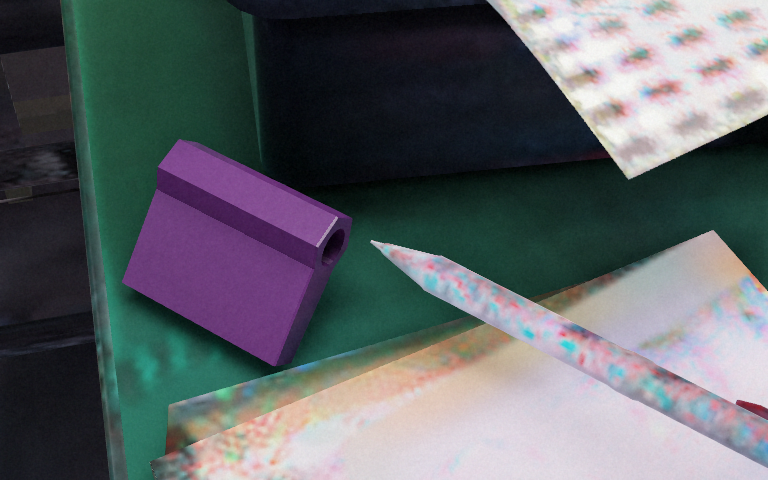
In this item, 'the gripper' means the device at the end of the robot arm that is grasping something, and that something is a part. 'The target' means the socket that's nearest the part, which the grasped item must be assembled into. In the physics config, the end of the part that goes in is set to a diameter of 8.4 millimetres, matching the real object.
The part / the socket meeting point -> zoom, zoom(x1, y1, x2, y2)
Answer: zoom(270, 140, 470, 340)
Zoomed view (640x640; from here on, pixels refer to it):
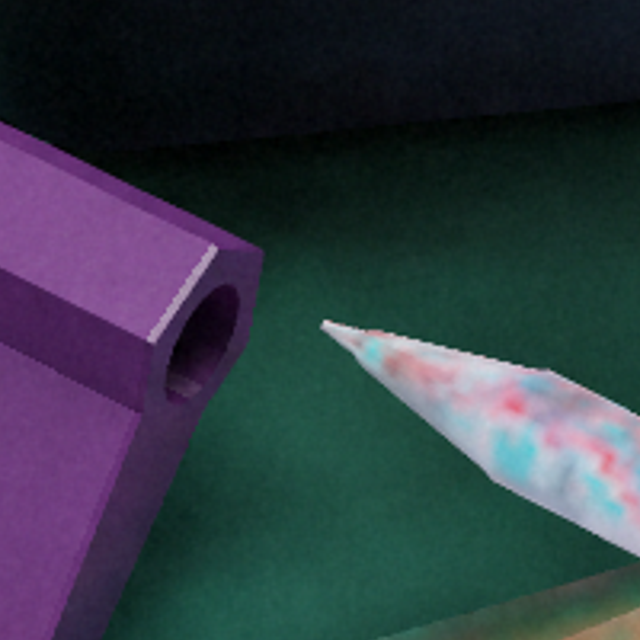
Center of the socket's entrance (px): (202, 344)
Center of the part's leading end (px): (323, 324)
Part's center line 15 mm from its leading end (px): (508, 418)
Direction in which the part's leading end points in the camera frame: [-0.85, -0.43, 0.32]
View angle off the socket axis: 69°
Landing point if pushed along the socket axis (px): (228, 277)
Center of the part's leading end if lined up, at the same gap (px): (296, 391)
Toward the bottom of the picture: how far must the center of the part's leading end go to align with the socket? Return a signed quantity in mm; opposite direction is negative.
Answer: 5
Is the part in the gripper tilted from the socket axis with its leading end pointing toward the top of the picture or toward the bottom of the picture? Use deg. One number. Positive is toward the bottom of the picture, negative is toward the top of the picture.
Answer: -1
